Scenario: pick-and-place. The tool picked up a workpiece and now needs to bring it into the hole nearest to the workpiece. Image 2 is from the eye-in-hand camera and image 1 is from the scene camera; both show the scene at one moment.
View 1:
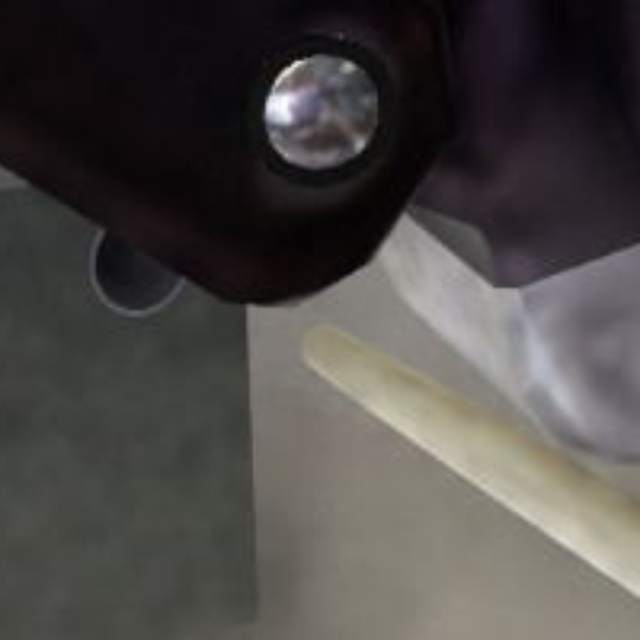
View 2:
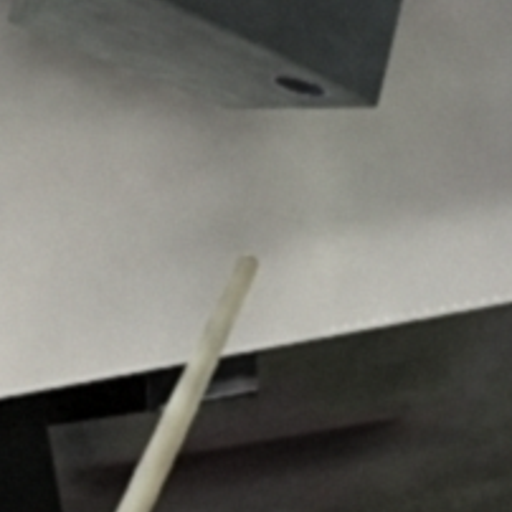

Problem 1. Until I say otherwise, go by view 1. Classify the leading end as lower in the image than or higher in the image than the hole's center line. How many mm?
Lower, 1.2 mm
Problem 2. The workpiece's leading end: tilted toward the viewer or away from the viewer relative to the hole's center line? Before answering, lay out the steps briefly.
If it were straight, the workpiece would be seen about 33° from end-on
It's seen about 21° from end-on
Its tail end leans 33 - 21 = 12° toward the viewer, so its leading end points away from the viewer
Answer: Away
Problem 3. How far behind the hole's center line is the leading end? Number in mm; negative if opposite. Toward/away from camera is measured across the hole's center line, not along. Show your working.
View 1: leading end at [320, 345], hole at [140, 260]
View 2: leading end at [250, 257], hole at [299, 86]
Let g be the gap along the axis, d the offset away from view 1's camera, and s the offset downward in view 1
s ≈ 1.2 mm
In view 1 it looks 15.4 mm out along the axis: 0.49 g + 0.87 d = 15.4
In view 2 it looks 28.6 mm out along the axis: 0.97 g + 0.23 d + 0.11 s = 28.6
Solving: g = 29.0 mm, d = 1.4 mm
Answer: +1.4
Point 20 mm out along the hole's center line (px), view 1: [255, 304]
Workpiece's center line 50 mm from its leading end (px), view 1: [562, 499]
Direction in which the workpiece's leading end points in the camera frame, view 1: [-0.22, -0.21, 0.95]
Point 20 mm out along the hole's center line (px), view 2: [269, 203]
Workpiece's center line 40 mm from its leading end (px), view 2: [145, 484]
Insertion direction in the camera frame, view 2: [0.27, -0.96, -0.10]
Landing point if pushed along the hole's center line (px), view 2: [296, 87]
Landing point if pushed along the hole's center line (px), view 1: [146, 277]
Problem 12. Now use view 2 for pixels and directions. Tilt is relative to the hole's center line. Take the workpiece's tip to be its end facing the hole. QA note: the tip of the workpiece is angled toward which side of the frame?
Right
